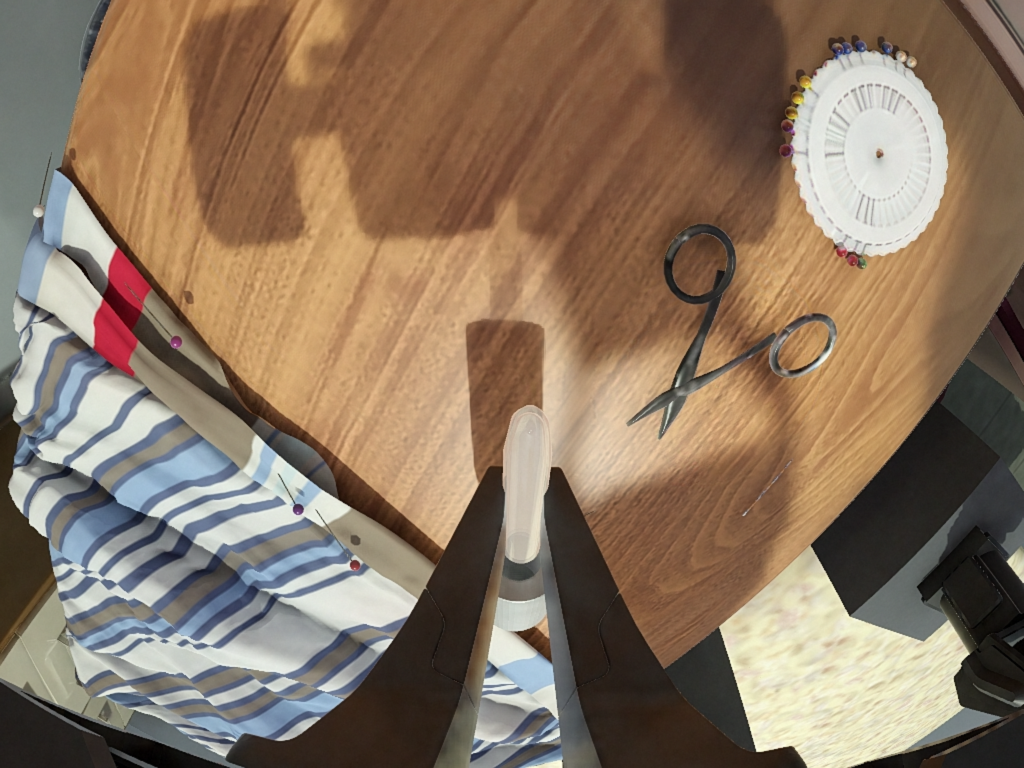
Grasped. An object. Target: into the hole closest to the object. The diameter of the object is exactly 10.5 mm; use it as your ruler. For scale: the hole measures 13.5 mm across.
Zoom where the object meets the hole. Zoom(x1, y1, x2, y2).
zoom(430, 460, 590, 620)
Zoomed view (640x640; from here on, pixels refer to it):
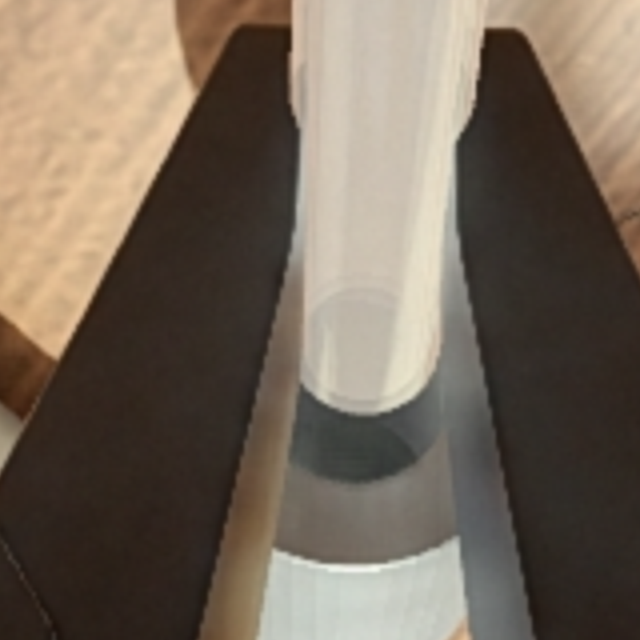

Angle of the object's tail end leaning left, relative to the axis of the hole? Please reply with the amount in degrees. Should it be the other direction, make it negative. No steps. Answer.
0

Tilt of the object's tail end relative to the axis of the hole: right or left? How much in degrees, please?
0 degrees

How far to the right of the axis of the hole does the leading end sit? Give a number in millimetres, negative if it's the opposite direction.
0

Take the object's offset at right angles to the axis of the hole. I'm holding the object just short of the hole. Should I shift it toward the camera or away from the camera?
I should shift it toward the camera.

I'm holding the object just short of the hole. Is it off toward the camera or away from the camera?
It's off away from the camera.

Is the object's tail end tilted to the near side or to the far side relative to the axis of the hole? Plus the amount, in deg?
1 degree to the near side

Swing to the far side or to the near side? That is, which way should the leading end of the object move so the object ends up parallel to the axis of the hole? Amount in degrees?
1 degree to the near side

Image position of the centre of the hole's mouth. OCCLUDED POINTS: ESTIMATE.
(353, 390)

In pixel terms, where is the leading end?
(363, 342)

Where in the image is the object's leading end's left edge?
(288, 336)

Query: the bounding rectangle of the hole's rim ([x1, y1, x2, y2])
[256, 301, 450, 482]

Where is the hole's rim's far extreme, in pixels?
(361, 301)

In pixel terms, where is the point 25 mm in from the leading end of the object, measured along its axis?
(373, 209)

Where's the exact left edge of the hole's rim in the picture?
(255, 381)

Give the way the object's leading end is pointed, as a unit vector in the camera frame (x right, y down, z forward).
[-0.01, 0.60, 0.80]

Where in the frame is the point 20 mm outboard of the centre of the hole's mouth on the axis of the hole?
(362, 290)

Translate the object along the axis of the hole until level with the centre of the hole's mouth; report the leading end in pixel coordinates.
(363, 344)

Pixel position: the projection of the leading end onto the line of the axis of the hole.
(353, 389)
